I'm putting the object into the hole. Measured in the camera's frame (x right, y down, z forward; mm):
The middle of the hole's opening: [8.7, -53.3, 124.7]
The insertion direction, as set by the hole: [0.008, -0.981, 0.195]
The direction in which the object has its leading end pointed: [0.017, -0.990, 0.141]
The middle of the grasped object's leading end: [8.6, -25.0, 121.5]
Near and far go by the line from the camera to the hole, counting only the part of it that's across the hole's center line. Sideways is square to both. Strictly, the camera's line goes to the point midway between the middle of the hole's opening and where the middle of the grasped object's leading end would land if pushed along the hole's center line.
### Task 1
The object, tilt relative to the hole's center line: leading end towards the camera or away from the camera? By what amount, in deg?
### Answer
towards, 3°
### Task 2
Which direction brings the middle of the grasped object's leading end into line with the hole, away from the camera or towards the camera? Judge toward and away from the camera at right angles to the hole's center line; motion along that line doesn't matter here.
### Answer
towards
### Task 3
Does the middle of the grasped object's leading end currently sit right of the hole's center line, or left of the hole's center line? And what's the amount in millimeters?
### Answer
0.0 mm
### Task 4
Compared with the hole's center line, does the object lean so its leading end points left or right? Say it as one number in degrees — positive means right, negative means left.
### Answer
1
